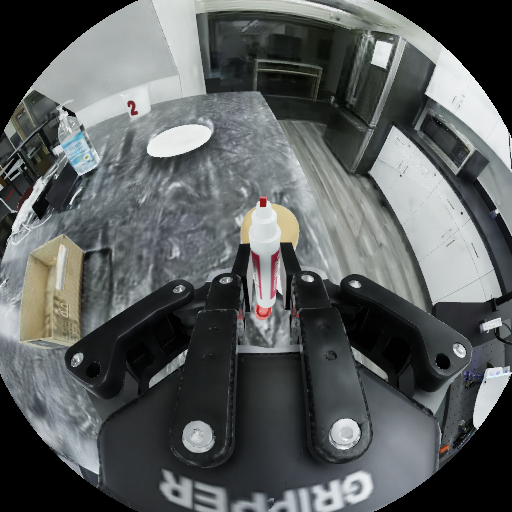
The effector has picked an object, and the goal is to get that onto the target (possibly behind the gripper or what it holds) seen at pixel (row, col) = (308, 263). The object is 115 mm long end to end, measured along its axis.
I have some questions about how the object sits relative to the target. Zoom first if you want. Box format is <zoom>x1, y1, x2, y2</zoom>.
<zoom>220, 250, 320, 350</zoom>
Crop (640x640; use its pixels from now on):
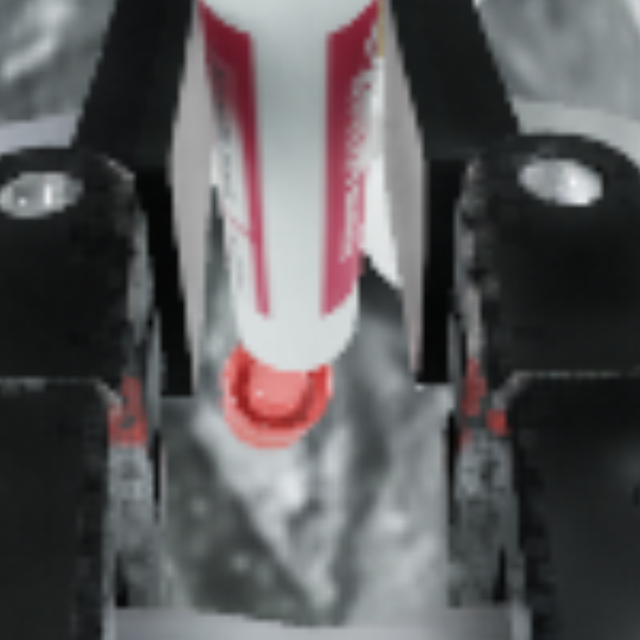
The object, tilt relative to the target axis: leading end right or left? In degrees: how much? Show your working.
Leading end at [295, 318]
50 mm back along its center line: [292, 142]
If it were straight, that would be at [337, 200]
The difference has a component of 43.1 px left
At about 9.19 px/mm, that's 43.1 / 9.19 = 4.7 mm
Its top leans asin(4.7 / 50) = 5° that way, so its leading end points right
Answer: 5 degrees right
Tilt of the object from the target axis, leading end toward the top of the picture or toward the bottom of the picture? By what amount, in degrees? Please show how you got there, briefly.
Leading end at [295, 318]
50 mm back along its center line: [292, 142]
If it were straight, that would be at [337, 200]
The difference has a component of 59.5 px toward the top of the picture
At about 8.59 px/mm, that's 59.5 / 8.59 = 6.9 mm
Its top leans asin(6.9 / 50) = 8° that way, so its leading end points toward the bottom of the picture
Answer: 8 degrees down
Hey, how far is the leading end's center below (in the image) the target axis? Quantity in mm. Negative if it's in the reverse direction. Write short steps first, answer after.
Leading end at [295, 318], target at [279, 376]
Gap along the axis ≈ 29.4 mm
Pushed straight on, it lands at [280, 363]
Its miss has a component of 12.9 px toward the top of the picture
Scale that way ≈ 5.8 px/mm
Offset = 12.9 / 5.8 = 2.2 mm
Answer: -2.2
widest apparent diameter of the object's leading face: 117 px
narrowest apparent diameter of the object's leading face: 107 px
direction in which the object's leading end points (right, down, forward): [0.05, 0.58, 0.81]
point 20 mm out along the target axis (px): [290, 348]
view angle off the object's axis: 23 degrees
